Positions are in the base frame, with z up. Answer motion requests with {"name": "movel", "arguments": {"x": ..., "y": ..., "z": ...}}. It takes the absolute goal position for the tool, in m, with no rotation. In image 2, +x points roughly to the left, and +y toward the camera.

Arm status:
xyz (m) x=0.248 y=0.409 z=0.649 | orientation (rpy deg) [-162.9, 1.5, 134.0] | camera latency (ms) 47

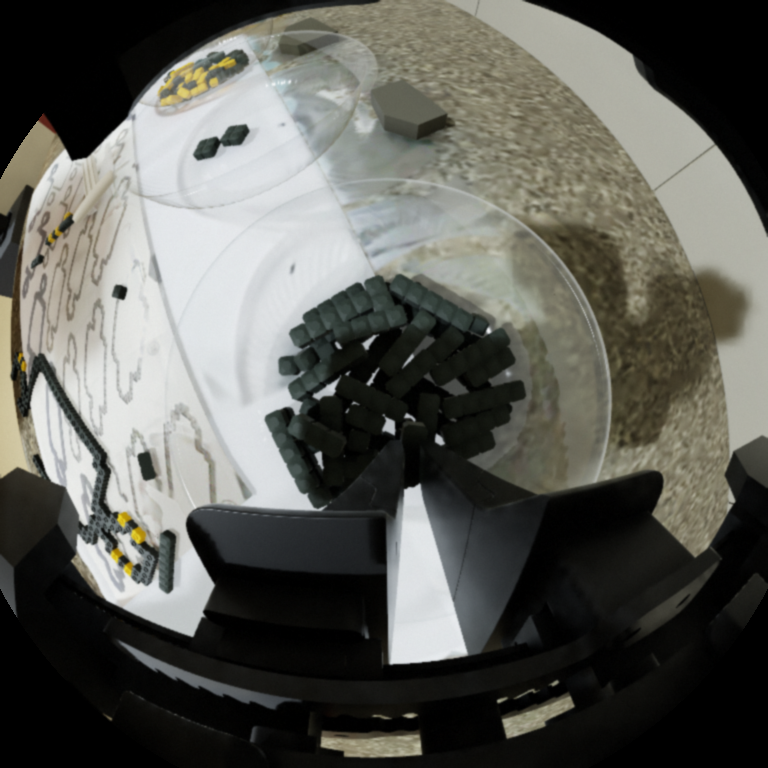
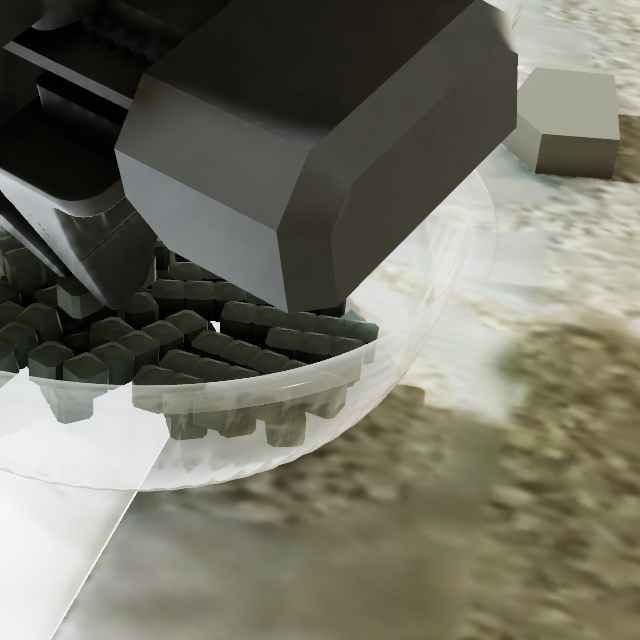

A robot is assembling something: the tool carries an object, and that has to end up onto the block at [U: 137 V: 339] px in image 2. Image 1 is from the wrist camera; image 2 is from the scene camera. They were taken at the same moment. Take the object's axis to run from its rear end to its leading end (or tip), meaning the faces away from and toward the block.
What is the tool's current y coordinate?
0.409
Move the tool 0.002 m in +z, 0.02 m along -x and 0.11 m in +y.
{"name": "movel", "arguments": {"x": 0.228, "y": 0.519, "z": 0.651}}
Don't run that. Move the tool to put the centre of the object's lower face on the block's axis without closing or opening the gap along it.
{"name": "movel", "arguments": {"x": 0.241, "y": 0.413, "z": 0.649}}
